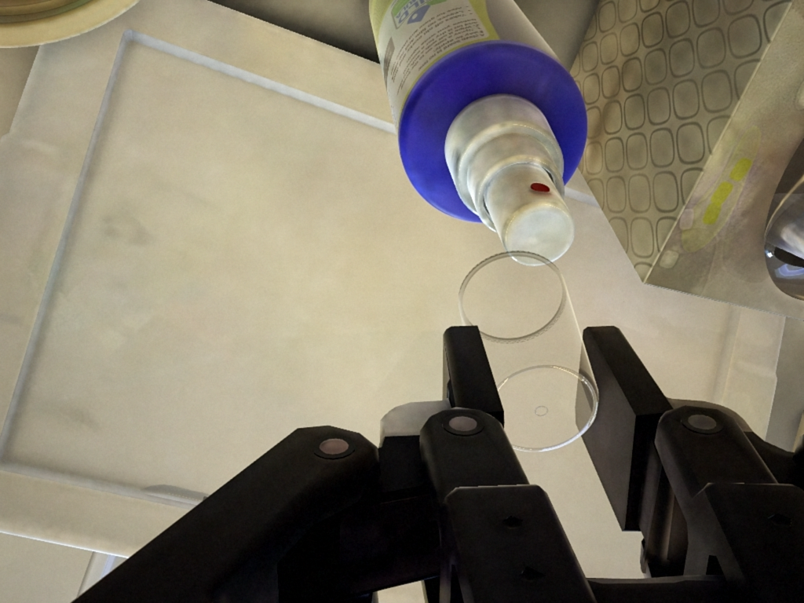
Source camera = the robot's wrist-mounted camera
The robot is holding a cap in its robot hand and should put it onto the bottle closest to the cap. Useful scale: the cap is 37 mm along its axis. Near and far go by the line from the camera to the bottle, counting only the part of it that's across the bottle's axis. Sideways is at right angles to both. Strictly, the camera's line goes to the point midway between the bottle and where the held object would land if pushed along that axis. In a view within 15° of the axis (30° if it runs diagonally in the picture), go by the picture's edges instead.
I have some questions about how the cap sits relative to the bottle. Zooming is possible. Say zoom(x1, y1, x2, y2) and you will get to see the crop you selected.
zoom(330, 140, 650, 460)
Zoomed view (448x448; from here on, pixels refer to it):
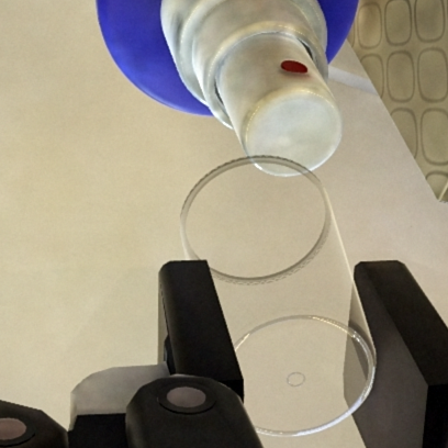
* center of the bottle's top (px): [293, 134]
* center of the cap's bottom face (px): [255, 220]
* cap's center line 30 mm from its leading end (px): [287, 345]
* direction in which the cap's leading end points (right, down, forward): [-0.04, -0.55, 0.83]
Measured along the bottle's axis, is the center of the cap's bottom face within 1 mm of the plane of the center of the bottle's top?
no
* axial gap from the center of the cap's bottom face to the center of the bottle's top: 9.3 mm
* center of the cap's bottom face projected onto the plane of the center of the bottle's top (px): [243, 188]
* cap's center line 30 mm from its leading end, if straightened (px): [300, 343]
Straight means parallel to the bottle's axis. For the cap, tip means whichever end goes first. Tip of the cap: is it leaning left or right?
Right.
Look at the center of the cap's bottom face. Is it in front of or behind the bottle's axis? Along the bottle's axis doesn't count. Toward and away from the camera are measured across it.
behind
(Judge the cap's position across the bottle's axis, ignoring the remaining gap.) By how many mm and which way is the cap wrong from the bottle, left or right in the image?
10.3 mm left
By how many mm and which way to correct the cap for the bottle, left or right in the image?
10.3 mm right
